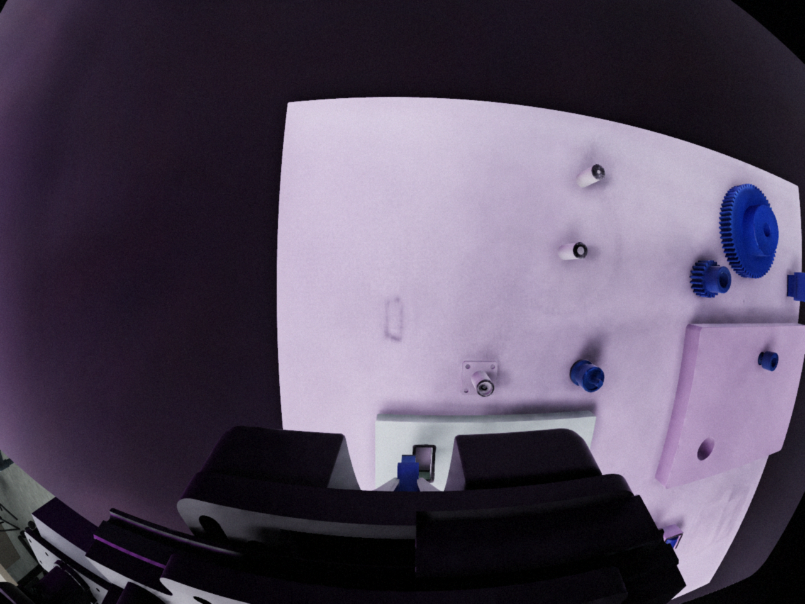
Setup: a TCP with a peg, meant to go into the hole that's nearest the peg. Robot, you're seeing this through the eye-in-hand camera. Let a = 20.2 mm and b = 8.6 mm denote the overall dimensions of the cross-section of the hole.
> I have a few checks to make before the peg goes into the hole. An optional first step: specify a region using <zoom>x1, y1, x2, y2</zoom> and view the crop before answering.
<zoom>350, 410, 450, 510</zoom>
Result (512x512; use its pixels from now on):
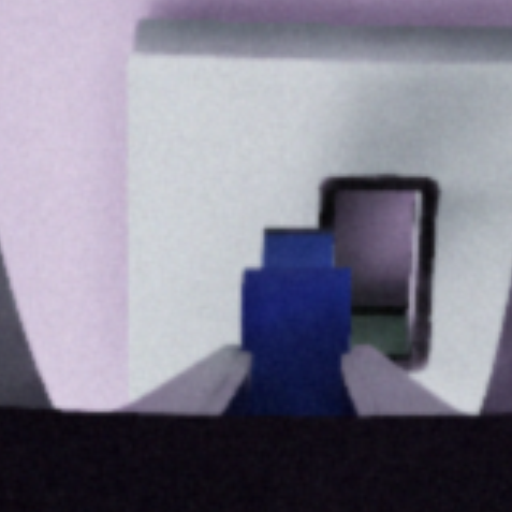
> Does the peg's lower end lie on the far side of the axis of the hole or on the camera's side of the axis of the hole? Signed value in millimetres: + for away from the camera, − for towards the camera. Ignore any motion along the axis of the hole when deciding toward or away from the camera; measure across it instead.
-2.8
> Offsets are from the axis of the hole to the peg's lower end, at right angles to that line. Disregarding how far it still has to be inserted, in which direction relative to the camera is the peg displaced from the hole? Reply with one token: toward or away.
toward
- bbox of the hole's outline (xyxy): [327, 189, 423, 360]
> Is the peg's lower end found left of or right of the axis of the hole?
left
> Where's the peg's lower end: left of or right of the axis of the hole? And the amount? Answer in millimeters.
left, 7.2 mm
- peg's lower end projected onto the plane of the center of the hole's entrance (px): (300, 255)
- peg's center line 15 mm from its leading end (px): (296, 402)
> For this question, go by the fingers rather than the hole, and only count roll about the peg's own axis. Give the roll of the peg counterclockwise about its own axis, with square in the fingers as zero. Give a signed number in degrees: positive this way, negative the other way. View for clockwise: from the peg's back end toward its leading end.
0.6
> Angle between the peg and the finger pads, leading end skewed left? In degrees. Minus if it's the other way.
-0.3
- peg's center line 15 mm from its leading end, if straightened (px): (298, 393)
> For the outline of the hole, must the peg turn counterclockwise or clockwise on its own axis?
clockwise
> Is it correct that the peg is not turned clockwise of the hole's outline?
Yes
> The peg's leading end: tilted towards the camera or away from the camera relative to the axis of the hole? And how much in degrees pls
towards, 3.8°
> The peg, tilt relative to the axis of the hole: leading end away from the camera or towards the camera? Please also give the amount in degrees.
towards, 3.8°
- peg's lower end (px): (300, 305)
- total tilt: 3.9°
